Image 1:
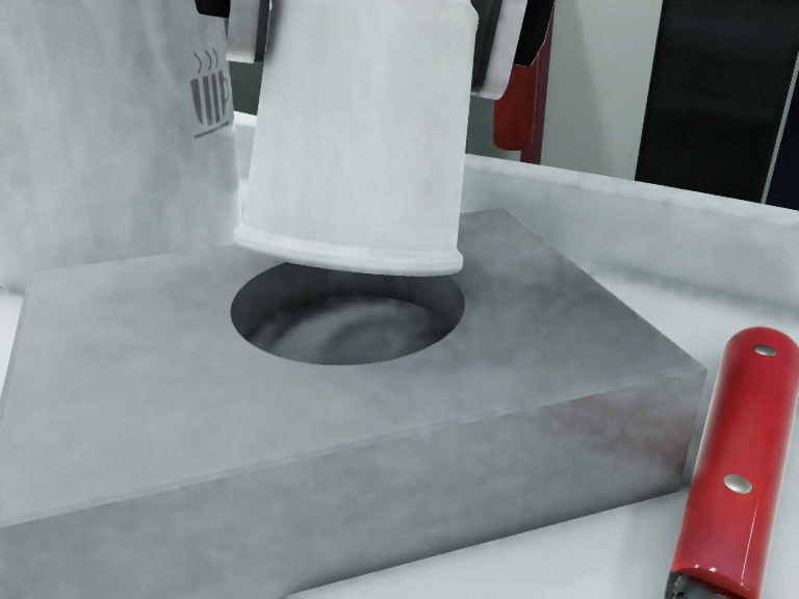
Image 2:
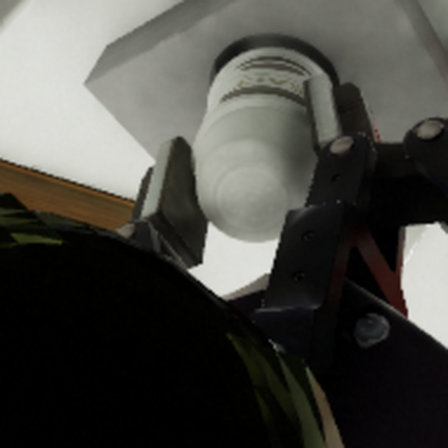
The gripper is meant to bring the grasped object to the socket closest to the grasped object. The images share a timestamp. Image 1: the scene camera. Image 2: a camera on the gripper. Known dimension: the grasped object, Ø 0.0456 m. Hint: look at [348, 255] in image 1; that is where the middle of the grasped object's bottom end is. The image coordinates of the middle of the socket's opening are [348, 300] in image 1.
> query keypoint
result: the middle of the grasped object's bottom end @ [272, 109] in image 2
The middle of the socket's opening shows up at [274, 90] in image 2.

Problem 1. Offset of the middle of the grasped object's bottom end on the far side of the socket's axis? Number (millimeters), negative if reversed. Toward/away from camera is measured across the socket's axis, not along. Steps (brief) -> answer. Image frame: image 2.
Image 2: leading end at [272, 109], socket at [274, 90]
Image 1: leading end at [348, 255], socket at [348, 300]
Let g be the gap along the axis, d the offset away from image 2's camera, and s the offset to the right in image 2
s ≈ 0.7 mm
In image 2 it looks 6.9 mm out along the axis: 0.6 g + 0.8 d = 6.9
In image 1 it looks 9.1 mm out along the axis: 0.88 g - 0.43 d - 0.23 s = 9.1
Solving: g = 10.8 mm, d = 0.5 mm
Answer: 0.5
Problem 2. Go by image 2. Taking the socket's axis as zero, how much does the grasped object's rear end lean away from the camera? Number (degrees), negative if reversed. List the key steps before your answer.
Leading end at [272, 109]
50 mm back along its center line: [259, 166]
If it were straight, that would be at [251, 215]
The difference has a component of 41.5 px toward the camera
At about 2.43 px/mm, that's 41.5 / 2.43 = 17.1 mm
Its rear end leans asin(17.1 / 50) = 20° that way, so its leading end points away from the camera
Answer: -20
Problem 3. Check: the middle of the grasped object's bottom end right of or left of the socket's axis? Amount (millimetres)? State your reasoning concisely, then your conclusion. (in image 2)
Leading end at [272, 109], socket at [274, 90]
Gap along the axis ≈ 10.7 mm
Pushed straight in, it lands at [275, 91]
Its miss has a component of 1.9 px right
Scale that way ≈ 2.74 px/mm
Offset = 1.9 / 2.74 = 0.7 mm
Answer: 0.7 mm right
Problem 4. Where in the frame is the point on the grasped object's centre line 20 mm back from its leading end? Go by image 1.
[359, 154]
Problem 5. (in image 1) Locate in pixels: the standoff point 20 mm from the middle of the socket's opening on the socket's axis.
[344, 210]
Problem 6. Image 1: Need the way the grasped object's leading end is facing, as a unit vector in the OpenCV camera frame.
[-0.12, 0.98, 0.17]
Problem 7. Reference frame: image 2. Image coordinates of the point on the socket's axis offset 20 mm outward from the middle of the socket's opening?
[266, 125]
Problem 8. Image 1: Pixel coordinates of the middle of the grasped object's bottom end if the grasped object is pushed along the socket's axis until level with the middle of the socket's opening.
[350, 302]
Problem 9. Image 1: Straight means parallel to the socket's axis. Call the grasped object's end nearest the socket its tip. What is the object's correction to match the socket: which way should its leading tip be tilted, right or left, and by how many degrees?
Right, 9 degrees
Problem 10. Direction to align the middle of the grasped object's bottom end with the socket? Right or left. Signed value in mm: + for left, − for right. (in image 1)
0.4
